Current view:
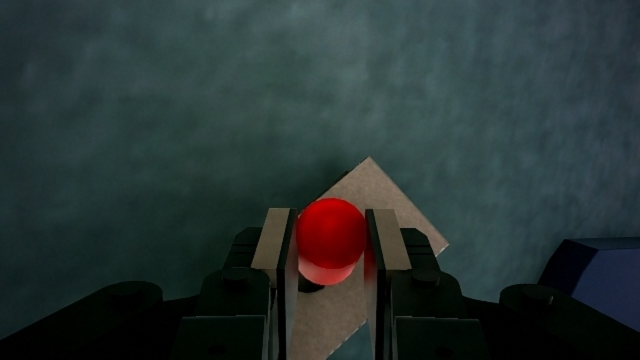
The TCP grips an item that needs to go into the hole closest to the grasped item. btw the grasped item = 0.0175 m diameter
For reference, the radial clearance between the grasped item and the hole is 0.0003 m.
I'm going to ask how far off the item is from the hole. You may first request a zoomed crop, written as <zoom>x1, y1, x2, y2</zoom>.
<zoom>230, 190, 360, 320</zoom>
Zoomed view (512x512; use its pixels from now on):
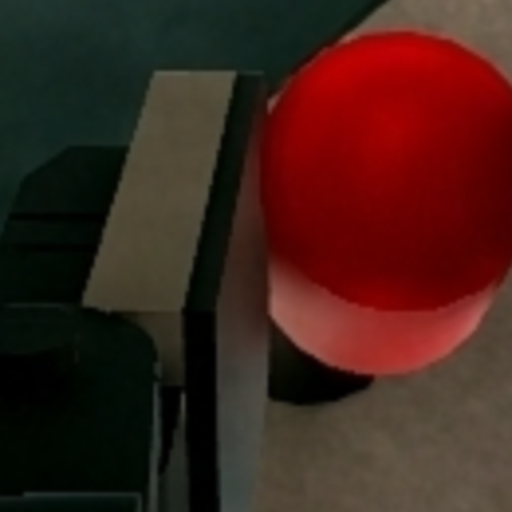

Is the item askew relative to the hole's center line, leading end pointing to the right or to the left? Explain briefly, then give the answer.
Leading end at (375, 254)
20 mm back along its center line: (393, 195)
If it were straight, that would be at (413, 203)
The difference has a component of 19.5 px to the left
At about 15.51 px/mm, that's 19.5 / 15.51 = 1.3 mm
Its tail end leans asin(1.3 / 20) = 4° that way, so its leading end points to the right
So: right

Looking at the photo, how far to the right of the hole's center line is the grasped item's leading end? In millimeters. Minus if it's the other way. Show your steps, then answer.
Leading end at (375, 254), hole at (305, 290)
Gap along the axis ≈ 24.1 mm
Pushed straight in, it lands at (339, 302)
Its miss has a component of 34.3 px to the right
Scale that way ≈ 12.35 px/mm
Offset = 34.3 / 12.35 = 2.8 mm
So: 2.8

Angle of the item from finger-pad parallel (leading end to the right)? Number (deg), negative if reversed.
-4

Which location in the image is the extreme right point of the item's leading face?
(498, 255)

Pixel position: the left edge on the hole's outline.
(191, 288)

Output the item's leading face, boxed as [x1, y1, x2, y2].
[252, 134, 498, 377]

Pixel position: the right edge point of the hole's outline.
(418, 292)

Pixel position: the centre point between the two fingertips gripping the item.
(397, 263)

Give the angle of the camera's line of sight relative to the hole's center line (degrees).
10

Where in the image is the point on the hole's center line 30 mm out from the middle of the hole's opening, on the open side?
(346, 226)

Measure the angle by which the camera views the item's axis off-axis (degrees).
11

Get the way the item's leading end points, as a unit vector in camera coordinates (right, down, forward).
[-0.05, 0.30, 0.95]

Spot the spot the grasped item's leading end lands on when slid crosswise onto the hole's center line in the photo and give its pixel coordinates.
(337, 240)
